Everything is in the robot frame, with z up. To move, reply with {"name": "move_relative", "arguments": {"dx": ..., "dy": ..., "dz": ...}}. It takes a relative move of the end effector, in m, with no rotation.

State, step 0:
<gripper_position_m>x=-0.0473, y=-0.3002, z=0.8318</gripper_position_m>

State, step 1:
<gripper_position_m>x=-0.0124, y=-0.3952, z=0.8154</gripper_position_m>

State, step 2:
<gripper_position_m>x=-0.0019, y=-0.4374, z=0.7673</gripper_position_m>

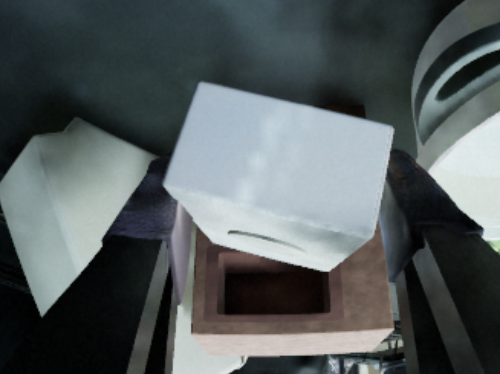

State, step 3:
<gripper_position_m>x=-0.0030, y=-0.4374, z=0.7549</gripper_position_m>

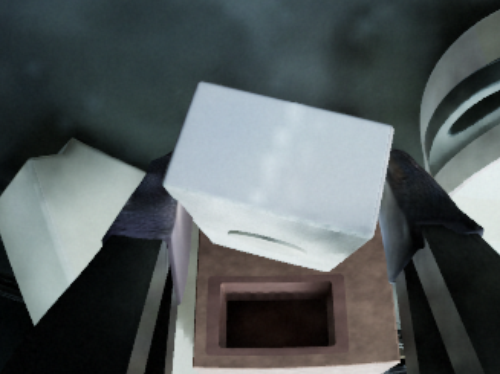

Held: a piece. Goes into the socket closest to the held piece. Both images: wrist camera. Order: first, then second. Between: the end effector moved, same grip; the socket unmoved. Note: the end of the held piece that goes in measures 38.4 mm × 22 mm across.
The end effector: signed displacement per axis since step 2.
x=-0.0011, y=0.0000, z=-0.0124
